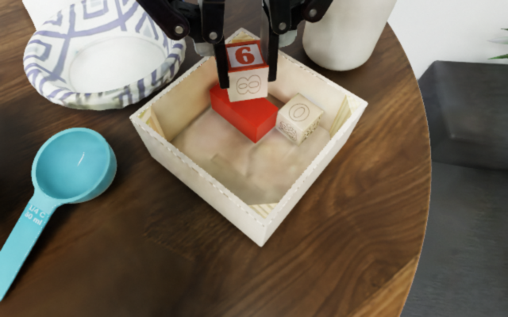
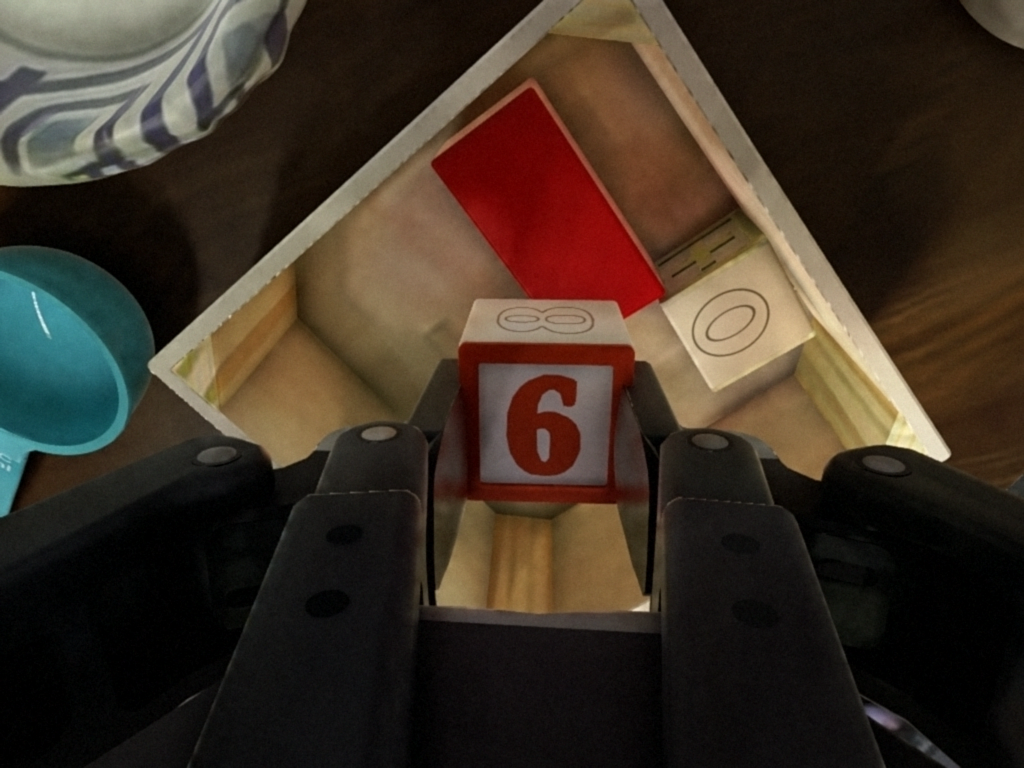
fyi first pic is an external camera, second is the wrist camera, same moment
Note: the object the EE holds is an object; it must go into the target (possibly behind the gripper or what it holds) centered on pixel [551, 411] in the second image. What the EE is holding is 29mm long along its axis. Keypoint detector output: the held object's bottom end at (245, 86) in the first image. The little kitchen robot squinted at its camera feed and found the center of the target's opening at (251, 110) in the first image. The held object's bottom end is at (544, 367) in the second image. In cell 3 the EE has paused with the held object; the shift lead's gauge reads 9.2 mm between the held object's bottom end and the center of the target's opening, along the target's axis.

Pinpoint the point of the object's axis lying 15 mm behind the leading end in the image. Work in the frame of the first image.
(244, 71)

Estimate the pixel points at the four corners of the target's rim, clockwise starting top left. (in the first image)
(137, 117), (242, 31), (361, 103), (264, 219)

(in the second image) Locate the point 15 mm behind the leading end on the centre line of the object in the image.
(543, 394)

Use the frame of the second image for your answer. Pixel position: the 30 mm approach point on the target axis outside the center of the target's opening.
(551, 490)

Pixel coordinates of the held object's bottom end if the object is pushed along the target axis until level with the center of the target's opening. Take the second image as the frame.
(544, 348)

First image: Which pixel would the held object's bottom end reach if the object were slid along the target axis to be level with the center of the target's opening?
(245, 94)

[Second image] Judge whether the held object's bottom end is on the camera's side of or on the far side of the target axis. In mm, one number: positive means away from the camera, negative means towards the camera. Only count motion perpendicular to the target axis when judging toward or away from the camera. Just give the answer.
-15.9

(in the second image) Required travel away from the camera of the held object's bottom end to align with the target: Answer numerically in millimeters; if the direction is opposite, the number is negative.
15.9

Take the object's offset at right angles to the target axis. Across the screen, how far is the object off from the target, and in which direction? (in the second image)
1.6 mm to the left

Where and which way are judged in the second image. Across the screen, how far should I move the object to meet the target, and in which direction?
1.6 mm to the right

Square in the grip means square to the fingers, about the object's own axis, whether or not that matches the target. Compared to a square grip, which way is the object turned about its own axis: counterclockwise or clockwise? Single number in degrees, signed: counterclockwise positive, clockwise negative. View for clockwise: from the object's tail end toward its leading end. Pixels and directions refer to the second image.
0

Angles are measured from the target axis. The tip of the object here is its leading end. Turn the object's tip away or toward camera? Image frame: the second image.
toward

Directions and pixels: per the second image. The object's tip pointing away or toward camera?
away

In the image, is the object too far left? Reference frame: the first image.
Yes

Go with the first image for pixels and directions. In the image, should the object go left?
No
